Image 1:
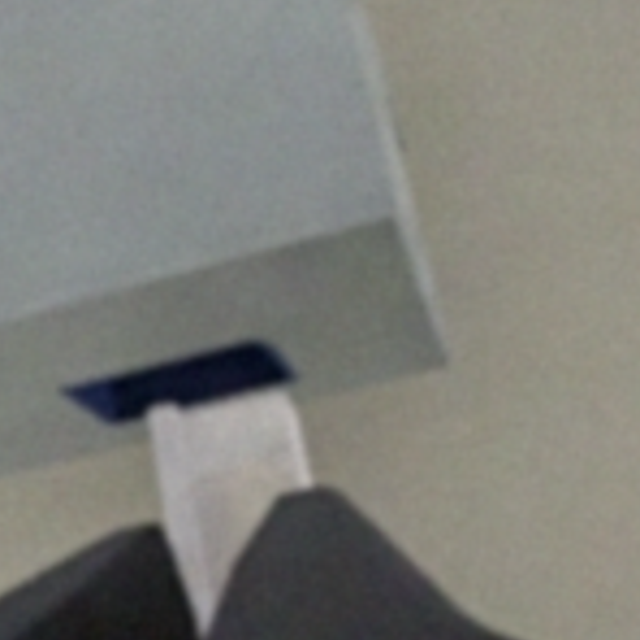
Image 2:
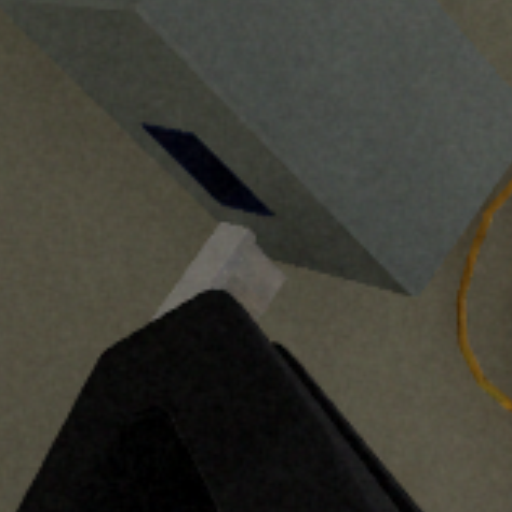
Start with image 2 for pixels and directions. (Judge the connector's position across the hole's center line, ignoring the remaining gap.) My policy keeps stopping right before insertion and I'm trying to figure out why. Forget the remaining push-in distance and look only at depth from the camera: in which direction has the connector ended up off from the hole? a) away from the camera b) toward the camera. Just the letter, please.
b
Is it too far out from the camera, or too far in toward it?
Too far in toward the camera, 5.8 mm.
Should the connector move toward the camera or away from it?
away
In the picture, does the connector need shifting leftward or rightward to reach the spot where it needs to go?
It needs shifting leftward.
